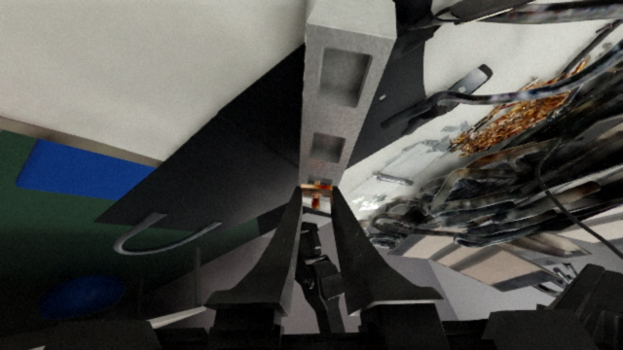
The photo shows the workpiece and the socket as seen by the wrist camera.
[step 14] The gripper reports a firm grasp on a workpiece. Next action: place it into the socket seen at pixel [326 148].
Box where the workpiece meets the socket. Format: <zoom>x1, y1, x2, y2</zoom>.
<zoom>250, 110, 380, 240</zoom>
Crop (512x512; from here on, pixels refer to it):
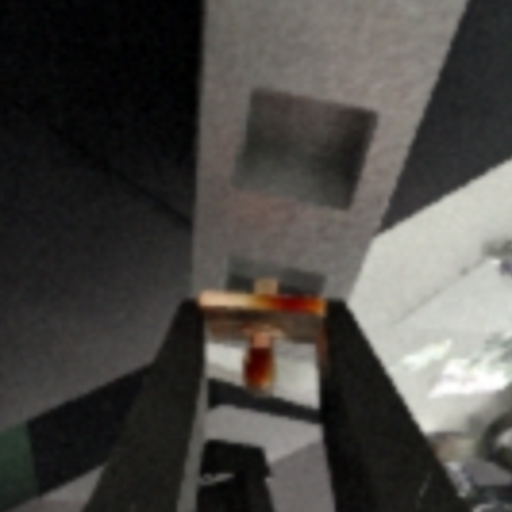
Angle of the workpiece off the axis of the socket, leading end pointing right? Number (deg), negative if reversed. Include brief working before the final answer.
Leading end at (266, 281)
10 mm back along its center line: (262, 338)
If it were straight, that would be at (255, 332)
The difference has a component of 8.1 px right
At about 5.99 px/mm, that's 8.1 / 5.99 = 1.4 mm
Its back end leans asin(1.4 / 10) = 8° that way, so its leading end points left
So: -8
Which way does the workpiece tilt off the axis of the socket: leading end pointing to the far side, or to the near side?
Near side
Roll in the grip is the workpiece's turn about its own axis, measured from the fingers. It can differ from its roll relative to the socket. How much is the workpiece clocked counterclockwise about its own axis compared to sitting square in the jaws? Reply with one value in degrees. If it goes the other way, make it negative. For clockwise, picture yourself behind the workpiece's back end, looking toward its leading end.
5
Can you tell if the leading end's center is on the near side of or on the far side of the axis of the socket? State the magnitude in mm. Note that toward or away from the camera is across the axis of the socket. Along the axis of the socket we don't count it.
18.0 mm to the far side
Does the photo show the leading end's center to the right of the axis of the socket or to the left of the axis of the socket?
Left
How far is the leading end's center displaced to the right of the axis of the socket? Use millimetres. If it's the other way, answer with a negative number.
-1.0
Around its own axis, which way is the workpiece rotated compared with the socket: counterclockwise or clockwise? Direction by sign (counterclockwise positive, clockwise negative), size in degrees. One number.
6
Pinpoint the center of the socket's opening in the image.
(300, 152)
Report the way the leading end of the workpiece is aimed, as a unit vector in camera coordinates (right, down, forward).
[0.08, -0.95, 0.30]
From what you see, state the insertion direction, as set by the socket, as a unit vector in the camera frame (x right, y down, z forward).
[0.20, -0.82, 0.53]
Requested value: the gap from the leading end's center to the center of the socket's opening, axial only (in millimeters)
14.7
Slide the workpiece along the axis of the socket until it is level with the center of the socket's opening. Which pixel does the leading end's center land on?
(281, 214)
